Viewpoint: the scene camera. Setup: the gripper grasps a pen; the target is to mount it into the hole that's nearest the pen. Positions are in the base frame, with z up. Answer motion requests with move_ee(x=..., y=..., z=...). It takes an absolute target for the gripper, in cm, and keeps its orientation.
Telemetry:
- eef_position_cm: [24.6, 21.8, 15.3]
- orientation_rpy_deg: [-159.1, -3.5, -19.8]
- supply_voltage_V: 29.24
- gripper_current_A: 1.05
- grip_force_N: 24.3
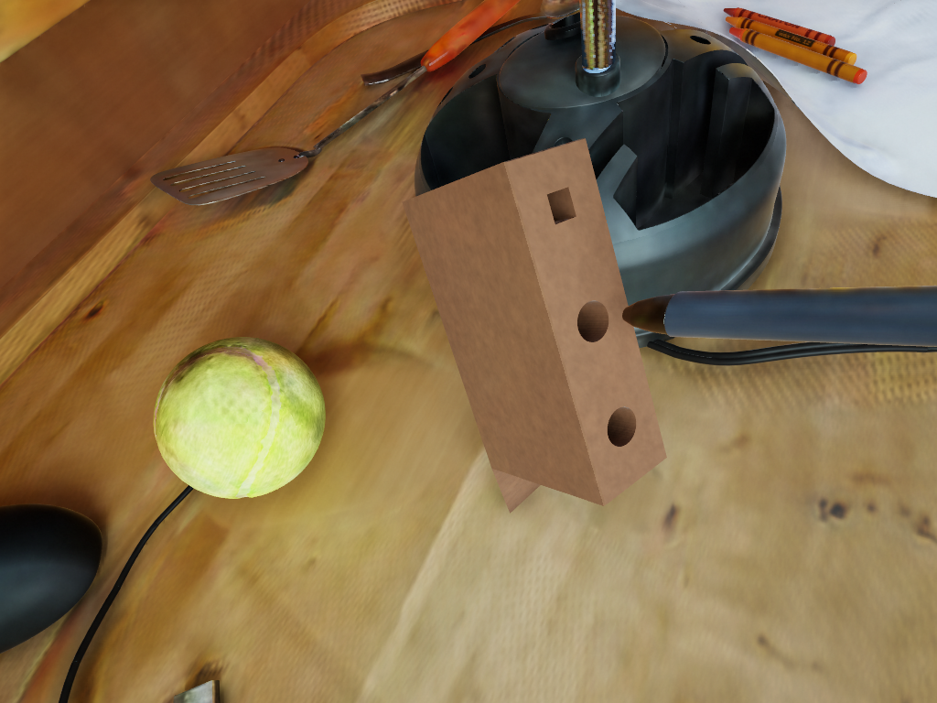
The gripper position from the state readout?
[24.6, 21.8, 15.3]
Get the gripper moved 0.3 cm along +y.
move_ee(x=24.6, y=22.1, z=15.3)
